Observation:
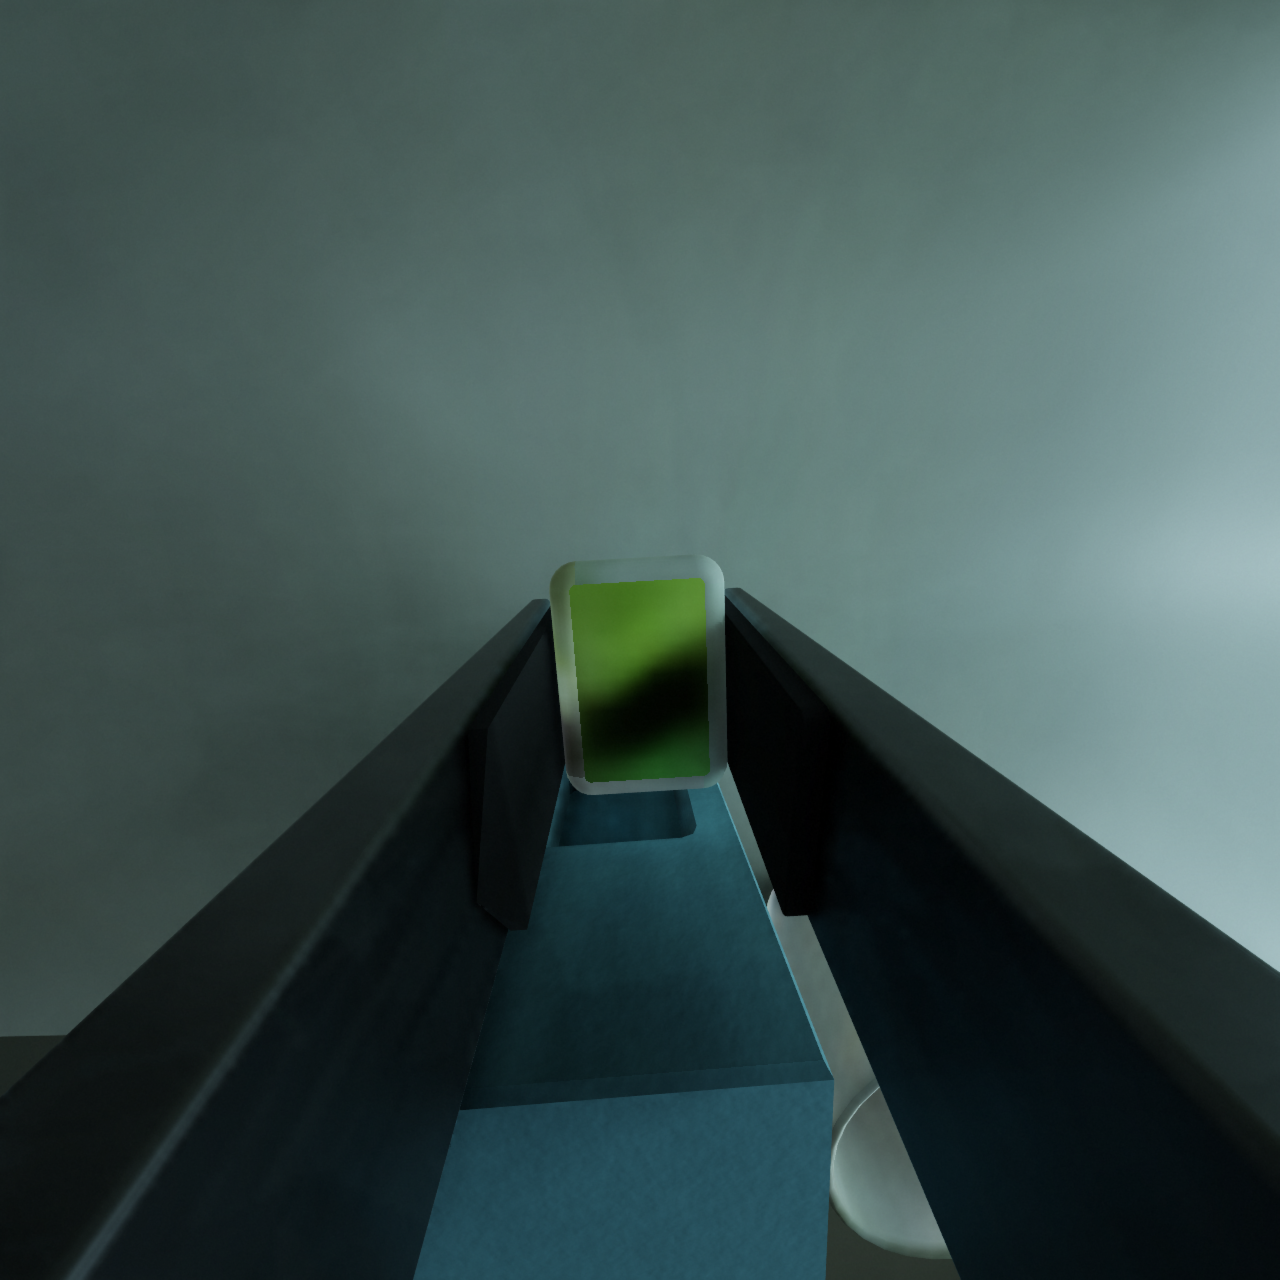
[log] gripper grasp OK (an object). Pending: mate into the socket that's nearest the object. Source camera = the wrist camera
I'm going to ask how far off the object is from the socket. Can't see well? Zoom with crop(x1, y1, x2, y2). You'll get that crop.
crop(400, 370, 1000, 970)
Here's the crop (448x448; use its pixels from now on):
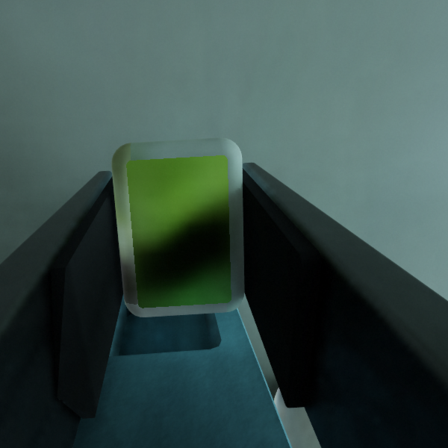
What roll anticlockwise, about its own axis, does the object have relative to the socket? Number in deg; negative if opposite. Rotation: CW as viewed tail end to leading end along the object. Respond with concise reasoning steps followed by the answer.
Across its leading end, its midline runs from (141, 274) to (223, 269)
Matched to the socket, that would run from (141, 274) to (223, 269)
So it's rolled about 0°
Final answer: 0
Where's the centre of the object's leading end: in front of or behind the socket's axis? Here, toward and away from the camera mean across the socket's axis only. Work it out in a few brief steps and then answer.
Leading end at (182, 271), socket at (159, 293)
Gap along the axis ≈ 9.8 mm
Pushed straight in, it lands at (183, 298)
Its miss has a component of 7.3 px toward the viewer
Scale that way ≈ 1.4 px/mm
Offset = 7.3 / 1.4 = 5.2 mm
Final answer: In front
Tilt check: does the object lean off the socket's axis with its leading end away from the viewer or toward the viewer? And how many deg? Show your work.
Leading end at (182, 271)
30 mm back along its center line: (177, 183)
If it were straight, that would be at (176, 183)
The difference has a component of 0.3 px away from the viewer
At about 0.49 px/mm, that's 0.3 / 0.49 = 0.6 mm
Its tail end leans asin(0.6 / 30) = 1° that way, so its leading end points toward the viewer
Final answer: 1° toward
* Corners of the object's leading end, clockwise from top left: (147, 246), (212, 242), (241, 315), (130, 322)
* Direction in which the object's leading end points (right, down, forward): [0.06, 0.98, 0.18]
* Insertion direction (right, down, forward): [0.06, 0.98, 0.21]
